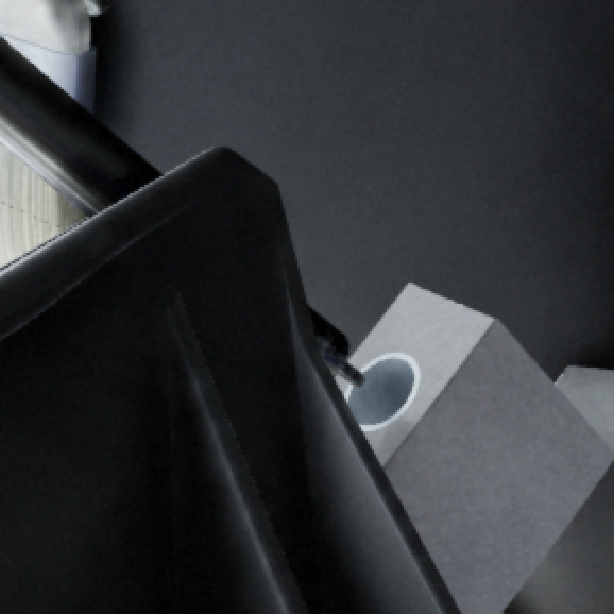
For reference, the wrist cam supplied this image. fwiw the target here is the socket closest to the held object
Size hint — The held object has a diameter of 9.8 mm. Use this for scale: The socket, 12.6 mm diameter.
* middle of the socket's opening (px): [380, 391]
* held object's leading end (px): [362, 383]
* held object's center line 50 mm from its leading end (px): [129, 198]
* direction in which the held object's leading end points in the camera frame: [0.63, 0.61, 0.47]
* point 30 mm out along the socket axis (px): [263, 282]
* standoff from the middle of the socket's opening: 7.2 mm
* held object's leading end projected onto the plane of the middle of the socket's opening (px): [388, 407]
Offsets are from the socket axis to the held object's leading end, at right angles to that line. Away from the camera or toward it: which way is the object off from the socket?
toward
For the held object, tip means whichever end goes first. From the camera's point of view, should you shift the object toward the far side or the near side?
The far side
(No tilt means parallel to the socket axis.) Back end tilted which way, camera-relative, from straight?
Toward the camera.
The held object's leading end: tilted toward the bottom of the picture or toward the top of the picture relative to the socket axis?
up
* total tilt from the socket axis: 5°
